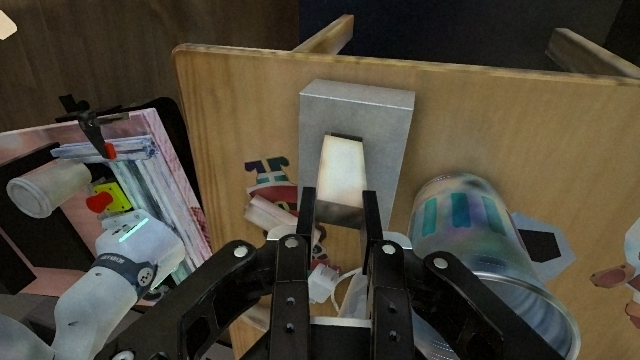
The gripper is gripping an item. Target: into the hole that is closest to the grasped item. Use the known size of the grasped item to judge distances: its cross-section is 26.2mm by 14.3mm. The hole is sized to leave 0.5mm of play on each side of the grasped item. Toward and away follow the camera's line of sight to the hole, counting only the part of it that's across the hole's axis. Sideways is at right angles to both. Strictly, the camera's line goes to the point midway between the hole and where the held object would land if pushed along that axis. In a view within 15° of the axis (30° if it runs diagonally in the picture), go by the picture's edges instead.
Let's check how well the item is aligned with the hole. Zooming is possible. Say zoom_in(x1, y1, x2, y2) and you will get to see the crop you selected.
zoom_in(250, 90, 400, 240)
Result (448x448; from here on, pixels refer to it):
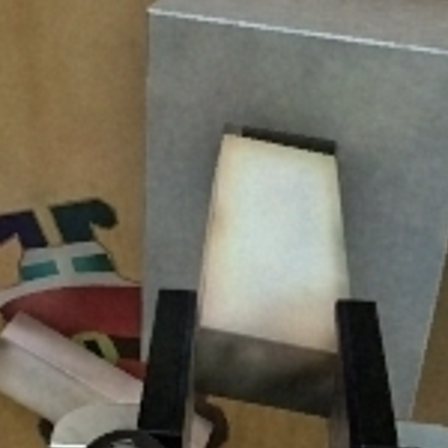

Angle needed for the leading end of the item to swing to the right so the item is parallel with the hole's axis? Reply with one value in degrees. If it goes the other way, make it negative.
11.3

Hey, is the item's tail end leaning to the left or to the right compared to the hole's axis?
right

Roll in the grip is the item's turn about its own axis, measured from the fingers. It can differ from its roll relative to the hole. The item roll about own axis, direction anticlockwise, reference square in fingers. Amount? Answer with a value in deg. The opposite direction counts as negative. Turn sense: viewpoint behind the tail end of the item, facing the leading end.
-9.3

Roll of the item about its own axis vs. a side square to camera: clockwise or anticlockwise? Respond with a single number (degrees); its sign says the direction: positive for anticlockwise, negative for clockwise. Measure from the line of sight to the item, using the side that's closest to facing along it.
-11.9

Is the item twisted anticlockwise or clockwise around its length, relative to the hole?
clockwise

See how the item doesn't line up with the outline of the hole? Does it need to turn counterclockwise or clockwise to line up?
counterclockwise

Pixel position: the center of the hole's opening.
[276, 161]

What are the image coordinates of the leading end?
[273, 171]

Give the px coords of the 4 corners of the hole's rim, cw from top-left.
[223, 122], [337, 141], [329, 199], [219, 180]

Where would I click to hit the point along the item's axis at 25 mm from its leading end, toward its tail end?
[272, 224]

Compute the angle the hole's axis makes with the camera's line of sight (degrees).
27.4

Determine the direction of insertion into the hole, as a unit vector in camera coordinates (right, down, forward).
[0.27, -0.50, 0.82]

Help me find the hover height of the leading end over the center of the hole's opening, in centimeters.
0.5

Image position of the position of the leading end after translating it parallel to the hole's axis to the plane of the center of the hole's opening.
[278, 161]

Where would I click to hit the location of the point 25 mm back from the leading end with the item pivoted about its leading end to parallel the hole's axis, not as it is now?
[247, 221]
